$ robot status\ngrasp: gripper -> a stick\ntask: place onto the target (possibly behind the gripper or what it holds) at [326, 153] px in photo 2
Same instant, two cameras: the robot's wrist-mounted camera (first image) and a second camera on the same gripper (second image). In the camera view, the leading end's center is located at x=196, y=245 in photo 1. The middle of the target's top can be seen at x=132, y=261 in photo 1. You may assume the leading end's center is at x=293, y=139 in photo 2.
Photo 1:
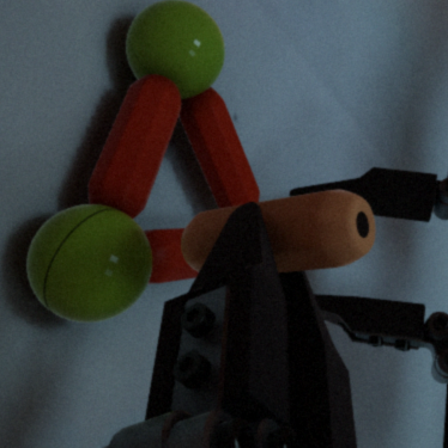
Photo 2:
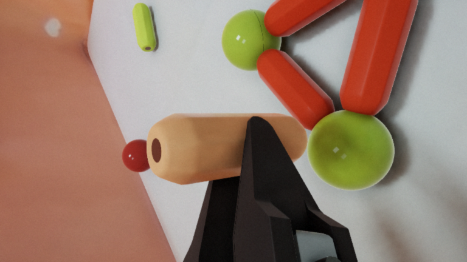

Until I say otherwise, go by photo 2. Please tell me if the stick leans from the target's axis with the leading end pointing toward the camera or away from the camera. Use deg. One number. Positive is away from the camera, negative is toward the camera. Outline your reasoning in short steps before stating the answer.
If it were straight, the stick would be seen about 38° from end-on
It's seen about 41° from end-on
Its back end leans 41 - 38 = 3° away from the camera, so its leading end points toward the camera
Answer: -3

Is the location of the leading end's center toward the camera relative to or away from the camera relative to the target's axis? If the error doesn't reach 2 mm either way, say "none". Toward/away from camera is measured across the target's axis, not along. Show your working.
Photo 2: leading end at x=293, y=139, target at x=326, y=153
Photo 1: leading end at x=196, y=245, target at x=132, y=261
Let g be the gap along the axis, d the offset away from photo 2's camera, and s the offset downward in photo 2
s ≈ -6.5 mm
In photo 2 it looks 10.0 mm out along the axis: 0.53 g + 0.85 d + 0.04 s = 10.0
In photo 1 it looks 16.6 mm out along the axis: 0.67 g - 0.34 d - 0.66 s = 16.6
Solving: g = 18.6 mm, d = 0.5 mm
Answer: none

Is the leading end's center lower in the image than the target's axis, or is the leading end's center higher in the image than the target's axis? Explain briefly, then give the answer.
Leading end at x=293, y=139, target at x=326, y=153
Gap along the axis ≈ 18.5 mm
Pushed straight on, it lands at x=322, y=136
Its miss has a component of 16.6 px up in the image
Scale that way ≈ 2.55 px/mm
Offset = 16.6 / 2.55 = 6.5 mm
Answer: higher

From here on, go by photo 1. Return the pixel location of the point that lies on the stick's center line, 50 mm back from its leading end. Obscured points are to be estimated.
x=360, y=225

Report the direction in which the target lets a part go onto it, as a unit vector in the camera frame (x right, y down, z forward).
[-0.85, 0.08, 0.52]

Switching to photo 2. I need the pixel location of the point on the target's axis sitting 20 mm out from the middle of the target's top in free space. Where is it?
x=294, y=157

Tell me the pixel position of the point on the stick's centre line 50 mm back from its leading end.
x=158, y=150

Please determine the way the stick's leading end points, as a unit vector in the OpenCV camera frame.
[0.79, -0.04, 0.61]

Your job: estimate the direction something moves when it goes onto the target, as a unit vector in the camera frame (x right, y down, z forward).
[0.76, -0.03, 0.65]

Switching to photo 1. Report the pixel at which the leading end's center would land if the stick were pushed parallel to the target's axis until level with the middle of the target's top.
x=147, y=248
